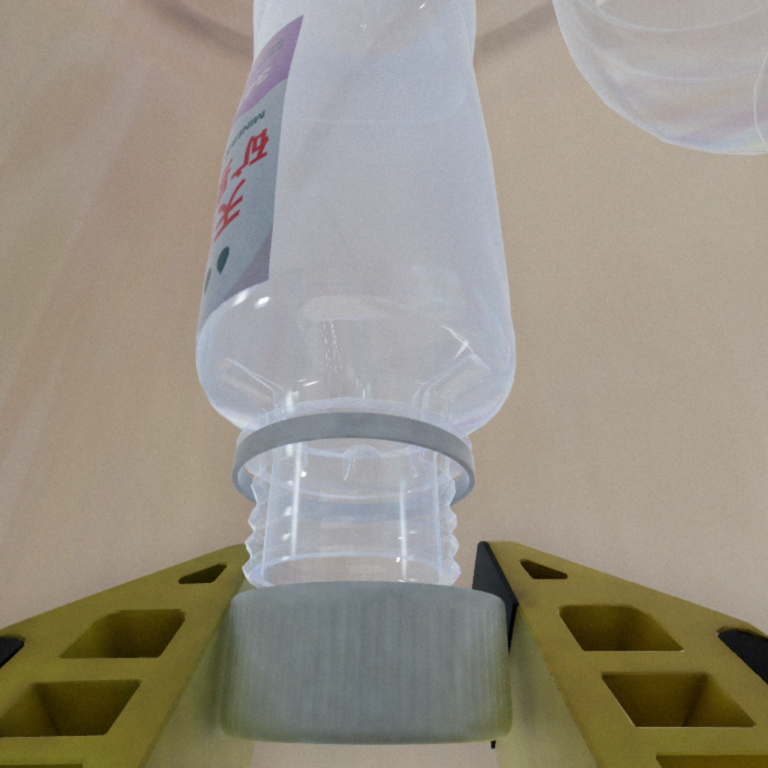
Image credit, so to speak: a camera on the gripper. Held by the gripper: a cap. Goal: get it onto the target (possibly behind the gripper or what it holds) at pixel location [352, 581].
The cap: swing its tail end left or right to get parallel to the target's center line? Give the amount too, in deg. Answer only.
0 degrees
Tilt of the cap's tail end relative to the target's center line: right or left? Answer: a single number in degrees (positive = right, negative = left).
0
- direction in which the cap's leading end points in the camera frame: [0.01, -0.88, 0.47]
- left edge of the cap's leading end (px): (233, 603)
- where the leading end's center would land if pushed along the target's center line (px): (368, 581)
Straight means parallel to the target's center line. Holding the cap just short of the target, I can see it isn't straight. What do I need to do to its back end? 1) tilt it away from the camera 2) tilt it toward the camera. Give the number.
2
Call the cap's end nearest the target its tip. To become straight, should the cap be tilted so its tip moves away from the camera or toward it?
It should be tilted so its tip moves away from the camera.
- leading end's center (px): (368, 604)
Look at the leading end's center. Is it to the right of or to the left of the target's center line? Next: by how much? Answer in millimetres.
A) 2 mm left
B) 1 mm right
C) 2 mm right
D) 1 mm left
C
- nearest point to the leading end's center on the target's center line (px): (351, 604)
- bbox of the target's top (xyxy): [241, 553, 460, 601]
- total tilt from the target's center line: 2 degrees
